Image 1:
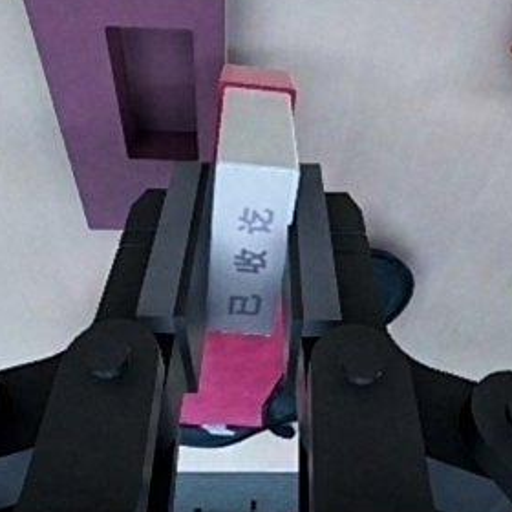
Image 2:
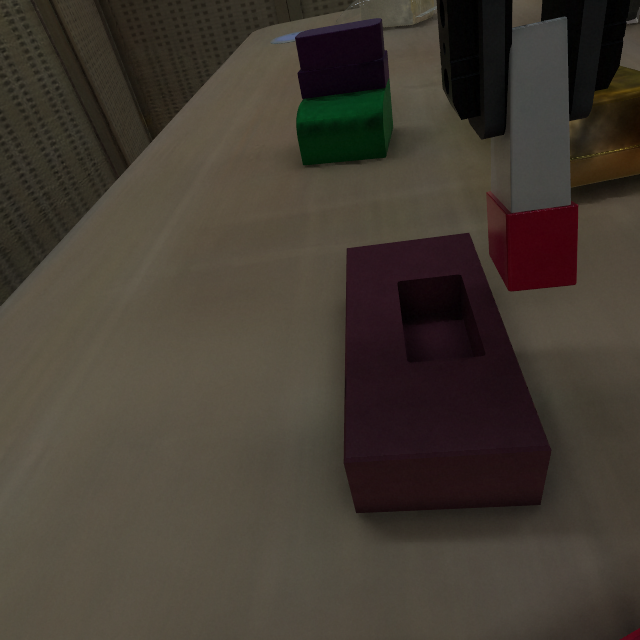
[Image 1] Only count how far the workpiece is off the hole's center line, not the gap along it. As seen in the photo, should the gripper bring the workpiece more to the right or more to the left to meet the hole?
It should bring it more to the left.
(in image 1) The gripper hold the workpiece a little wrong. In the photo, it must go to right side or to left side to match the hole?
Left side
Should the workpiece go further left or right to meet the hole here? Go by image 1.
left
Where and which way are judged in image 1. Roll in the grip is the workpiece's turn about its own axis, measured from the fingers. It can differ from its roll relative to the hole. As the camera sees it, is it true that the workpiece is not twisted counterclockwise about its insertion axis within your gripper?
Yes
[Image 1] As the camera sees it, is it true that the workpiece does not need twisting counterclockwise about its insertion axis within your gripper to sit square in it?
No
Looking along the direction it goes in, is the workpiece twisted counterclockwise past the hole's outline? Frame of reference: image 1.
No.
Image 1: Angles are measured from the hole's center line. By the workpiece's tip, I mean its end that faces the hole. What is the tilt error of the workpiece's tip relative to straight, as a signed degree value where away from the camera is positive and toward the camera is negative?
+16°
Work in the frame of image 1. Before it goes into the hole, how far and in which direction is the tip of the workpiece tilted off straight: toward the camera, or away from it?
16° away from the camera
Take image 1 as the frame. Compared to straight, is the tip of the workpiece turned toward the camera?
No
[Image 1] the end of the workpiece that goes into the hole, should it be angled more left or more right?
left
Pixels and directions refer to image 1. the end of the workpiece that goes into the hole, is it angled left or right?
right
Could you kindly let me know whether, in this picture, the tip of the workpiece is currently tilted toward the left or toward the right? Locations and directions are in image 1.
The tip is tilted toward the right.
